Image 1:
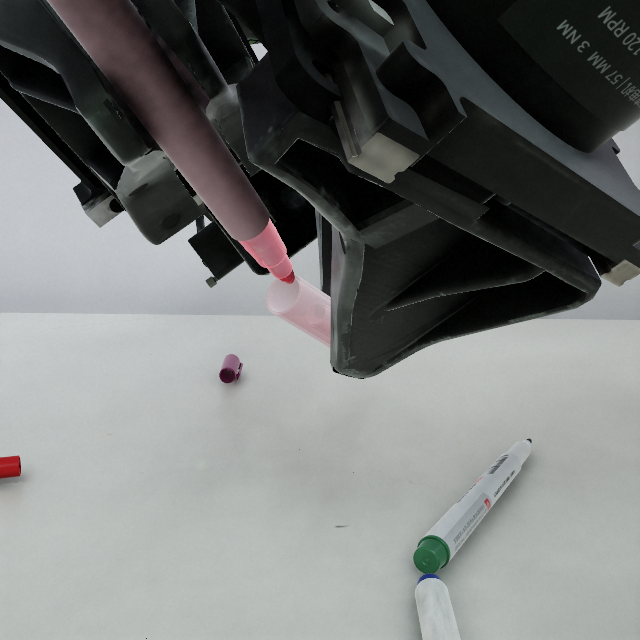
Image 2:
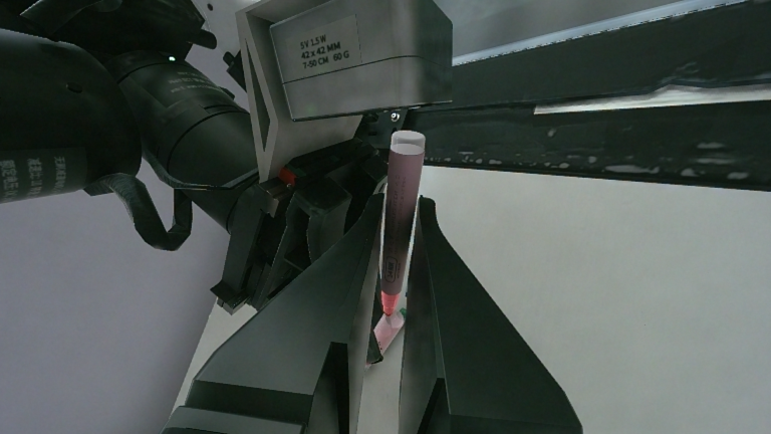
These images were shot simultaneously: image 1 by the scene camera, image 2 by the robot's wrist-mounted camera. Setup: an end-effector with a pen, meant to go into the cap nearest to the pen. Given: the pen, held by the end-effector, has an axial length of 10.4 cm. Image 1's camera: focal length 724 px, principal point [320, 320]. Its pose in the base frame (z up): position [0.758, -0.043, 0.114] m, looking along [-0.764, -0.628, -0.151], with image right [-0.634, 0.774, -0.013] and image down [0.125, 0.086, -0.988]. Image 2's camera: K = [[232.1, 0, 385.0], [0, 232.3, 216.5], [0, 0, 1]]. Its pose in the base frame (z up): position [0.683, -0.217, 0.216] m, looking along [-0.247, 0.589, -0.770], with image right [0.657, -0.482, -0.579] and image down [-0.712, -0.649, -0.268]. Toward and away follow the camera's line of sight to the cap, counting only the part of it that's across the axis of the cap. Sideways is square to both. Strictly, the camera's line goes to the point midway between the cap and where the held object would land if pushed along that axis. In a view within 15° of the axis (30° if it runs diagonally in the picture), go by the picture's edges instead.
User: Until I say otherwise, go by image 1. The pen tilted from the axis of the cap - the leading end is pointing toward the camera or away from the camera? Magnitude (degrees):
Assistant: 5° away

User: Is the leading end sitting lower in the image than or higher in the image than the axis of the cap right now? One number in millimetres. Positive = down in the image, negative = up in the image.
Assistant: -4.1

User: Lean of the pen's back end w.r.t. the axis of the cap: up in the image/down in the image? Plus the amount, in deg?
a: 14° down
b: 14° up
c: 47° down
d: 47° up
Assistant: b

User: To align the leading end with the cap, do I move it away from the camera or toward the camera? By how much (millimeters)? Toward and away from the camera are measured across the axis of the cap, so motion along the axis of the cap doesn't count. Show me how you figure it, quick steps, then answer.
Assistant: Image 1: leading end at [291, 281], cap at [283, 293]
Image 2: leading end at [387, 315], cap at [394, 318]
Let g be the gap along the axis, d the offset away from image 1's camera, and s the offset downward in image 1
s ≈ -4.1 mm
In image 1 it looks -0.3 mm out along the axis: 0.71 g + 0.7 d + 0.01 s = -0.3
In image 2 it looks -1.1 mm out along the axis: 0.57 g - 0.61 d + 0.55 s = -1.1
Solving: g = 0.8 mm, d = -1.2 mm
=> 1.2 mm away
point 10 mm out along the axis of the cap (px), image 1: [260, 279]
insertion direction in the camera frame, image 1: [0.57, 0.35, 0.75]
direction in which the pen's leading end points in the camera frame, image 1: [0.37, 0.51, 0.78]
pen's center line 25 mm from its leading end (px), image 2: [390, 288]
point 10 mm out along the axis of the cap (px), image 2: [399, 309]
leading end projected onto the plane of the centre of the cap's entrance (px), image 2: [387, 316]
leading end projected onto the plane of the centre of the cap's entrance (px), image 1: [293, 282]

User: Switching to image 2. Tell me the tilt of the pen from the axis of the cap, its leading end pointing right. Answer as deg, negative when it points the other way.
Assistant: 14

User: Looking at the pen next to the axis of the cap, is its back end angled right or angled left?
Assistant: left
